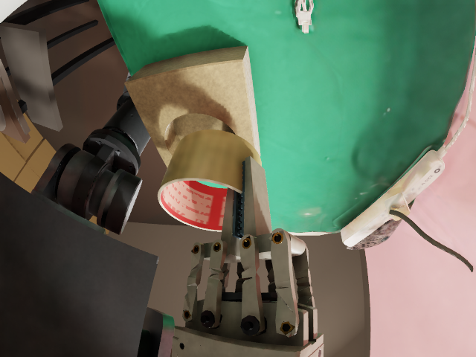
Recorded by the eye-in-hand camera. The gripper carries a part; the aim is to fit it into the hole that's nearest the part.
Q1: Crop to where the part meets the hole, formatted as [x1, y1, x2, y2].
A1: [100, 20, 350, 270]
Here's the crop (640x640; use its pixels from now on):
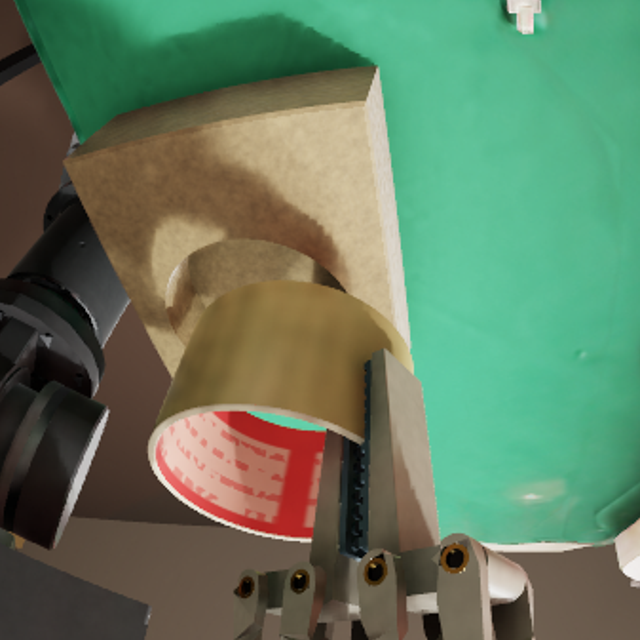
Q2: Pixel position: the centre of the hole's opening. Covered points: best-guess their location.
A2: x=259, y=322
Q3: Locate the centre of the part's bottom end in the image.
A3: x=300, y=368
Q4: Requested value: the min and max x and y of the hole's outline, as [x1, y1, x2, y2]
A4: [166, 239, 358, 388]
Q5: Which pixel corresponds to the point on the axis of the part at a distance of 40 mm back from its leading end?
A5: x=279, y=463
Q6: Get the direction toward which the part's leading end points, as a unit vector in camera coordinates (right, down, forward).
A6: [0.11, -0.78, 0.61]
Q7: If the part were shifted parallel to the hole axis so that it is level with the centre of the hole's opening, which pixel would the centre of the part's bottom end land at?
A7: x=314, y=310
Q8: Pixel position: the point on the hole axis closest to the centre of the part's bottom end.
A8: x=239, y=378
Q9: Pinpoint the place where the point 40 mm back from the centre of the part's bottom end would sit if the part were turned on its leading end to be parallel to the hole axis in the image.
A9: x=277, y=461
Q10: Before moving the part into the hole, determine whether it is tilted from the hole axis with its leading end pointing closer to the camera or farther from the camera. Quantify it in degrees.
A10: closer, 0.9°
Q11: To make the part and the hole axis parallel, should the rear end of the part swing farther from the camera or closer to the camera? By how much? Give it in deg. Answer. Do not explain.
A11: closer, 0.9°
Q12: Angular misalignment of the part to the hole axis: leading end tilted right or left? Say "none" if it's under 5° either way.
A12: none
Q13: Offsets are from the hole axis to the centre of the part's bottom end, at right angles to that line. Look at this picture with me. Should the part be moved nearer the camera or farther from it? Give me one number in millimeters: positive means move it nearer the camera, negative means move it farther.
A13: -15.5 mm
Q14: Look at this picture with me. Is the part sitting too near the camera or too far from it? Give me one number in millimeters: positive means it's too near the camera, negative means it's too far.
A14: +15.5 mm
